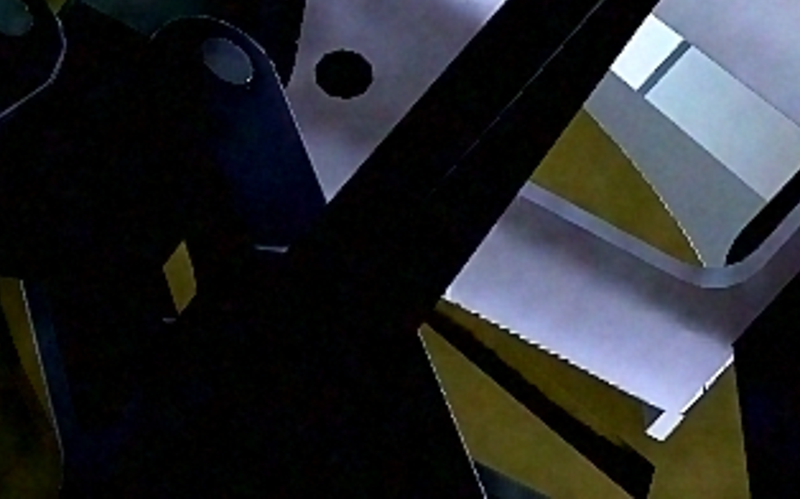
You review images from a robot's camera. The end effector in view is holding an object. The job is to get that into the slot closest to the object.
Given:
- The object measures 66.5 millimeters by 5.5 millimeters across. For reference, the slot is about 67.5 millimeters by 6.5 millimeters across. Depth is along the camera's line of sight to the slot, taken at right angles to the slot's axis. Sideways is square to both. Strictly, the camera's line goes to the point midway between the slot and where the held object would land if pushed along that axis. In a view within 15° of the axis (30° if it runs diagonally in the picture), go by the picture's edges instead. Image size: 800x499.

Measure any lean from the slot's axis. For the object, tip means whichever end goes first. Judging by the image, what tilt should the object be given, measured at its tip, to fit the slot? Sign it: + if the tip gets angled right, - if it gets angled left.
-5°

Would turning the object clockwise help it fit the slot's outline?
Yes.

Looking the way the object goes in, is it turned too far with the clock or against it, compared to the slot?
Against it

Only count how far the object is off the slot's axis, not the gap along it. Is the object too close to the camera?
Yes.

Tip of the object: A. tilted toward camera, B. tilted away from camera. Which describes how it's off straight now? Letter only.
A

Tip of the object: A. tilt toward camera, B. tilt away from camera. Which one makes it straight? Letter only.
B
